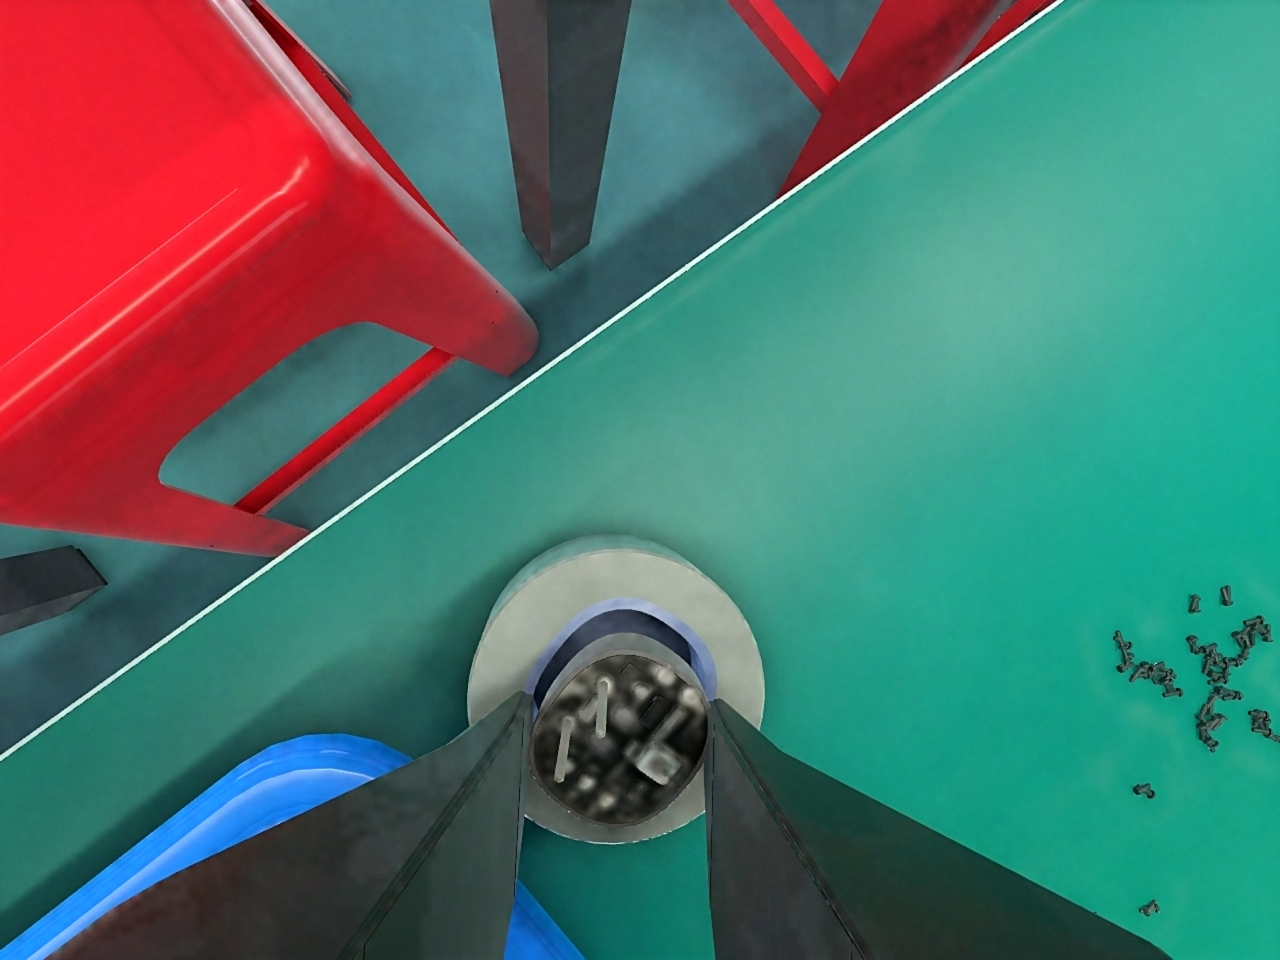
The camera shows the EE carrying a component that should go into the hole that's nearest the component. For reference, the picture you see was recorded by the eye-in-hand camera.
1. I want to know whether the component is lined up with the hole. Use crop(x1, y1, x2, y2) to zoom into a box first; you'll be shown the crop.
crop(380, 550, 760, 930)
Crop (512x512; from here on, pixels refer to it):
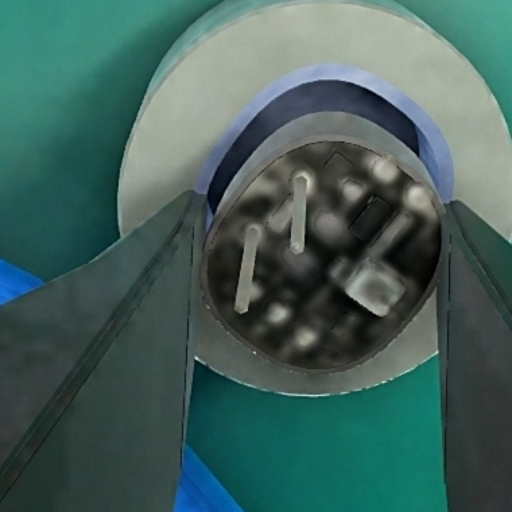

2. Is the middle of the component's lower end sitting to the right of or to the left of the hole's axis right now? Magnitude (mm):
0.2 mm left

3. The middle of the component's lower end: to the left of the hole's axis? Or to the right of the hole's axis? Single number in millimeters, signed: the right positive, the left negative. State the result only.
-0.2

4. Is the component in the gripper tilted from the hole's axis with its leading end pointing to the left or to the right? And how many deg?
6.5 degrees right

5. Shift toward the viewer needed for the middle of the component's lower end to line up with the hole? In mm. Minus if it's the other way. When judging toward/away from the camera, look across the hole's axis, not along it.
+0.6

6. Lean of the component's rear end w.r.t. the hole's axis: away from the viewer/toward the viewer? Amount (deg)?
4.8 degrees away

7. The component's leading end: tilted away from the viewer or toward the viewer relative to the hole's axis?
Toward

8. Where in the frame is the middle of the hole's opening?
(322, 199)

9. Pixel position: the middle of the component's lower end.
(324, 216)

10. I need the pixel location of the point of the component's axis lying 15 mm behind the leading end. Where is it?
(324, 278)

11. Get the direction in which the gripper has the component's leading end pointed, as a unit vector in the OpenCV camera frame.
[-0.02, -0.14, 0.99]

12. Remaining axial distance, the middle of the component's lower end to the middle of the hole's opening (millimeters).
4.1 mm

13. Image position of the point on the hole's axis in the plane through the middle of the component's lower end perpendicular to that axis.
(325, 210)

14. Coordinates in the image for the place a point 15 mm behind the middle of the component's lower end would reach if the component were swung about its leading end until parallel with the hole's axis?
(337, 262)

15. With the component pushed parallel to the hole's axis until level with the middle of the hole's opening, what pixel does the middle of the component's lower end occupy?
(321, 205)

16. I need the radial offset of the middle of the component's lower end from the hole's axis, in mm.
0.7
